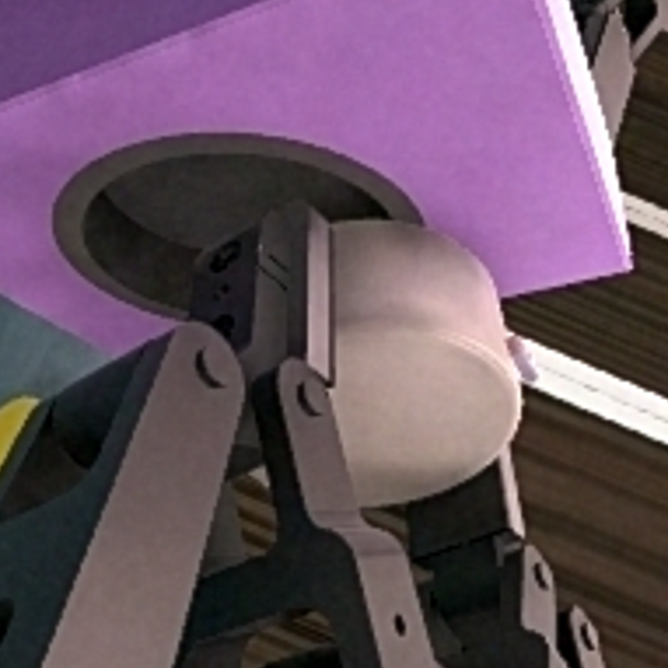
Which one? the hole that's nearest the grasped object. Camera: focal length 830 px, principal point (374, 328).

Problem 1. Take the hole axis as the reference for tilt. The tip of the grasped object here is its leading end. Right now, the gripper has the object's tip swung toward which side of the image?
Left

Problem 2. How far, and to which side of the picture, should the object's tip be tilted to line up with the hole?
2° to the right

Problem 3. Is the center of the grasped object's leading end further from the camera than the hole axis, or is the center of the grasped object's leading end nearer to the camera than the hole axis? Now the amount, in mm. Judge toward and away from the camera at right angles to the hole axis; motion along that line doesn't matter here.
13.9 mm further

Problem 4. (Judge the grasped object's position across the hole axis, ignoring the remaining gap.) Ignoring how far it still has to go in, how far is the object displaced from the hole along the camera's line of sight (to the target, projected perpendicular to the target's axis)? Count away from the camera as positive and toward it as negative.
+13.9 mm

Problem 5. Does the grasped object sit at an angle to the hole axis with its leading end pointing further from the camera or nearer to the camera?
Further
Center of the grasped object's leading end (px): (363, 323)
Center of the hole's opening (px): (245, 250)
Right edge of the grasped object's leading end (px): (495, 322)
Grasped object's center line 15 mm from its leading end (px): (368, 380)
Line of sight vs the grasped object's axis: 47°
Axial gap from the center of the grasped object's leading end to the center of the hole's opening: 8.0 mm
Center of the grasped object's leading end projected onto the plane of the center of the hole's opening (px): (362, 288)
